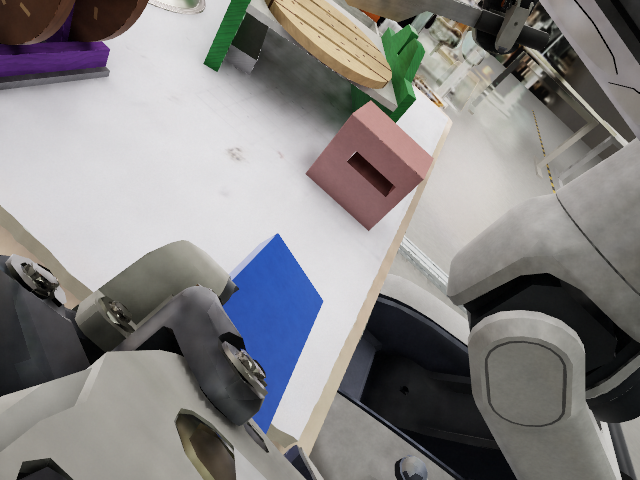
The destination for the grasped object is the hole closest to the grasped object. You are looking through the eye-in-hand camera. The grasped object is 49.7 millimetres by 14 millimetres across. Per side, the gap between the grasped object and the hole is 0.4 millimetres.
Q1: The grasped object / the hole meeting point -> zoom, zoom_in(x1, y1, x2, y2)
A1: zoom_in(130, 70, 470, 410)
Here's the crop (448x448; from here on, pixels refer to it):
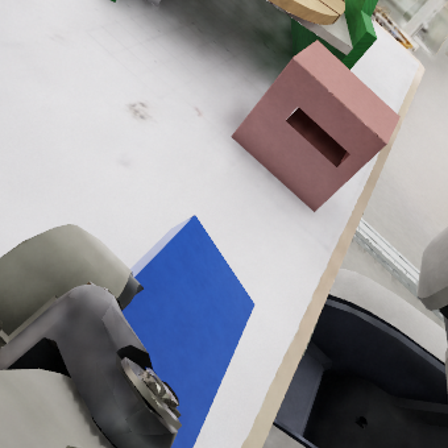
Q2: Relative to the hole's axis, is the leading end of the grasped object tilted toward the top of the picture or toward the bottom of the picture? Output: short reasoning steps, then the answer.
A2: Leading end at (213, 266)
50 mm back along its center line: (175, 323)
If it were straight, that would be at (156, 338)
The difference has a component of 18.2 px toward the top of the picture
At about 2.05 px/mm, that's 18.2 / 2.05 = 8.9 mm
Its tail end leans asin(8.9 / 50) = 10° that way, so its leading end points toward the bottom of the picture
Answer: down
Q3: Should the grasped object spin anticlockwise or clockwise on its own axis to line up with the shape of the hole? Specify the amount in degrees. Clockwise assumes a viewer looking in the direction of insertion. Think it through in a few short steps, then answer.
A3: Across its leading end, its midline runs from (183, 221) to (243, 310)
Matched to the hole, that would run from (172, 230) to (254, 302)
So it's rolled about 17° clockwise
Answer: 17° anticlockwise
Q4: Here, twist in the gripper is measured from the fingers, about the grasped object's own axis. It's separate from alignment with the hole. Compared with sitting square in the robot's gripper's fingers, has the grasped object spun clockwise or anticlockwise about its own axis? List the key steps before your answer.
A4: Across its leading end, its midline runs from (183, 221) to (243, 310)
Square in the fingers, that would run from (177, 225) to (249, 306)
So it's rolled about 9° clockwise
Answer: clockwise
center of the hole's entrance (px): (317, 137)
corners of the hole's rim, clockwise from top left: (297, 106), (350, 154), (336, 167), (285, 120)
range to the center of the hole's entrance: 38.2 cm
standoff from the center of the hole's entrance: 172.4 mm
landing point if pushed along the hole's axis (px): (317, 136)
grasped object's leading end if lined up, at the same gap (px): (214, 267)
